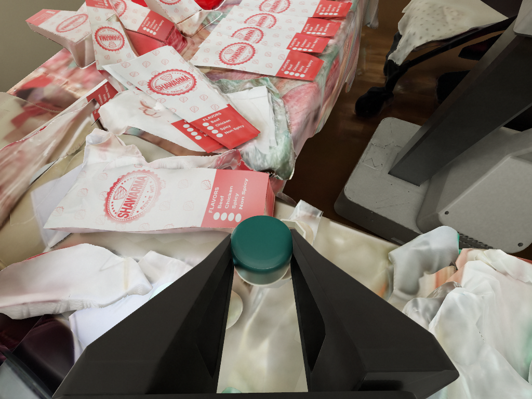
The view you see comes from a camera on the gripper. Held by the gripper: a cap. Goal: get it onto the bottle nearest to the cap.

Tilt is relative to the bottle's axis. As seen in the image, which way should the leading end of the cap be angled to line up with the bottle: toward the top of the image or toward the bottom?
top
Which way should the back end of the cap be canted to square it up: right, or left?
It should be canted left.
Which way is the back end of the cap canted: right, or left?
It's canted right.
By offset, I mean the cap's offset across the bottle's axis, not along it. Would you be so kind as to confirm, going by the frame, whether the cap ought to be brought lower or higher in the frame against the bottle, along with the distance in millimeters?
Higher, 17.4 mm
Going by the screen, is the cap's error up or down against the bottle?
The error is down on the screen.
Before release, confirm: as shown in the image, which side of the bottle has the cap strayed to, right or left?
Left
